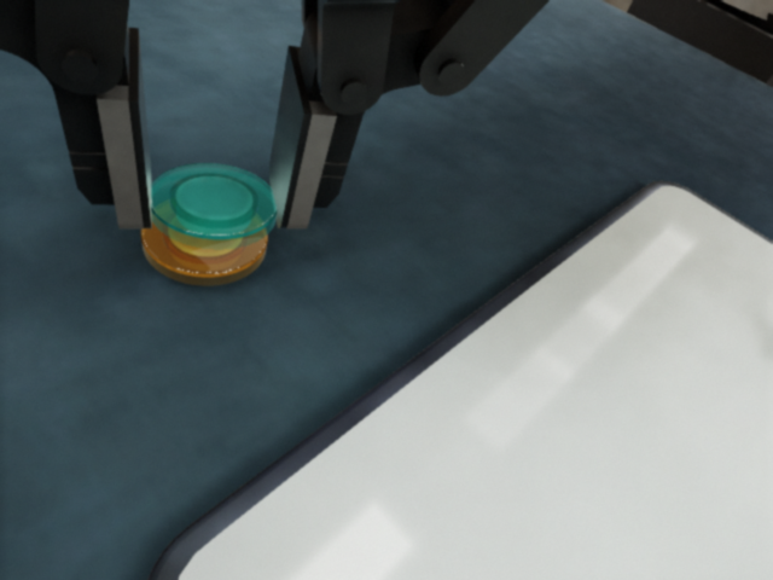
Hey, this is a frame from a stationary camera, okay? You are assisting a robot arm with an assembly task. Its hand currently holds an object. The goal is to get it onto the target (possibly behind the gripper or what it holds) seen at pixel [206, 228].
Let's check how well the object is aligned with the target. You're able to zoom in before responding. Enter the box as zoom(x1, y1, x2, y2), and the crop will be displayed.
zoom(40, 80, 320, 360)
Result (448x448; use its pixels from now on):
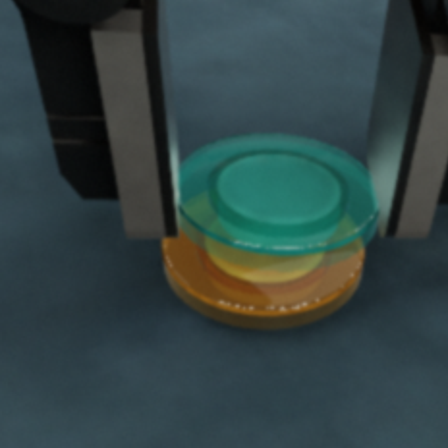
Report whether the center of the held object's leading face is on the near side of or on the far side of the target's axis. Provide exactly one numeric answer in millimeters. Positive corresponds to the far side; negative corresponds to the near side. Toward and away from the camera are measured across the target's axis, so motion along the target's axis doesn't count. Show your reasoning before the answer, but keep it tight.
Bottom at (279, 215), target at (266, 237)
Gap along the axis ≈ 2.8 mm
Pushed straight on, it lands at (279, 229)
Its miss has a component of 8.9 px to the far side
Scale that way ≈ 4.23 px/mm
Offset = 8.9 / 4.23 = 2.1 mm
=> 2.1
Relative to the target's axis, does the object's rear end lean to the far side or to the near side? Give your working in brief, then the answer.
If it were straight, the object would be seen about 49° from end-on
It's seen about 53° from end-on
Its rear end leans 53 - 49 = 4° to the far side, so its bottom points to the near side
=> far side
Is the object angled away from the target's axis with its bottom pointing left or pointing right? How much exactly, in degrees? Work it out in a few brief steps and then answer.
Bottom at (279, 215)
10 mm back along its center line: (280, 162)
If it were straight, that would be at (280, 164)
The difference has a component of 0.5 px right
At about 7.03 px/mm, that's 0.5 / 7.03 = 0.1 mm
Its rear end leans asin(0.1 / 10) = 1° that way, so its bottom points left
=> left, 1°
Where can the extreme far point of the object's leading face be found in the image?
(279, 161)
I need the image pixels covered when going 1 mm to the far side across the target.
4.3
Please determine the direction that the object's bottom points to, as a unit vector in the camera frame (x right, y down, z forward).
[-0.23, 0.71, 0.66]
